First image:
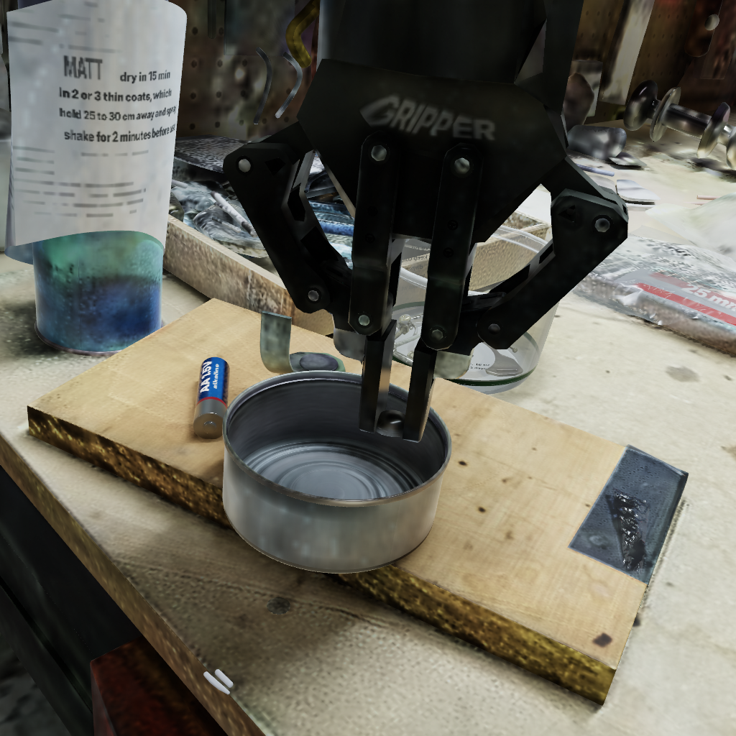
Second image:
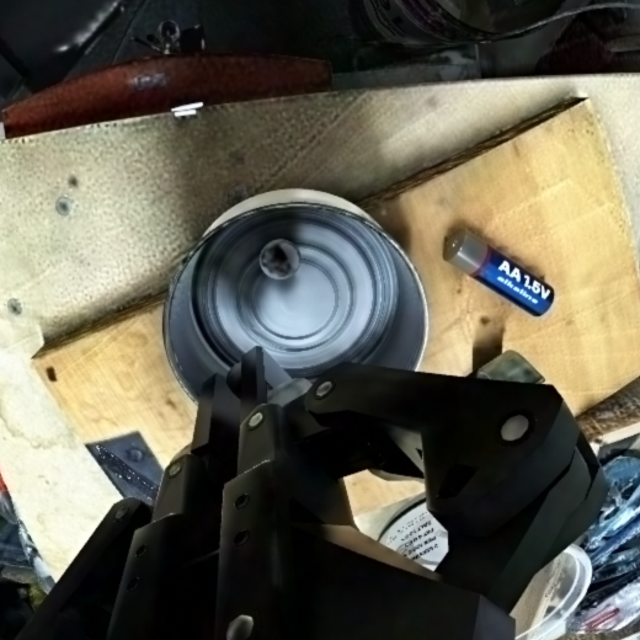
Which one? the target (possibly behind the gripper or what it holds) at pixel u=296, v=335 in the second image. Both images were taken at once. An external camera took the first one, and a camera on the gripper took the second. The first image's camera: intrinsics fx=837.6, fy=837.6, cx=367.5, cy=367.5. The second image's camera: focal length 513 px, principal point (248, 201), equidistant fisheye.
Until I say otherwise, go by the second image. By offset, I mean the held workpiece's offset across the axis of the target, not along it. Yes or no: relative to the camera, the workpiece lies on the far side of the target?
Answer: Yes

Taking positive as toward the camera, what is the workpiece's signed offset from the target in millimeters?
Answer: -13.3 mm

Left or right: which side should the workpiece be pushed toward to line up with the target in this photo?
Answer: right

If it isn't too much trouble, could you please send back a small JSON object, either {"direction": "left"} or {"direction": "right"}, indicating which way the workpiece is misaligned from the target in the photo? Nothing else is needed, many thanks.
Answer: {"direction": "left"}

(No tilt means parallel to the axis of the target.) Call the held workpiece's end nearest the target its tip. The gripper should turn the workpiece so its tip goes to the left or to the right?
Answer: So the tip goes to the right.

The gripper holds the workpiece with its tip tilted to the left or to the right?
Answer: The tip is tilted to the left.

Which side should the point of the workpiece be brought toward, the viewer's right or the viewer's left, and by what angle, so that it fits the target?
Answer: The viewer's right, 3°
